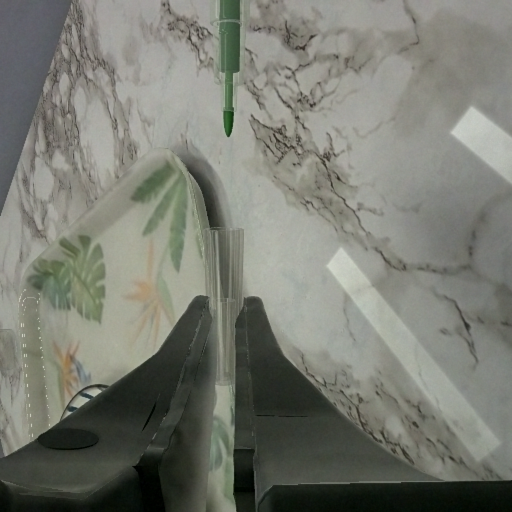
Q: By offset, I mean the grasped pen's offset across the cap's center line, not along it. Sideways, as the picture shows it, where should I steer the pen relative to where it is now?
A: Further left
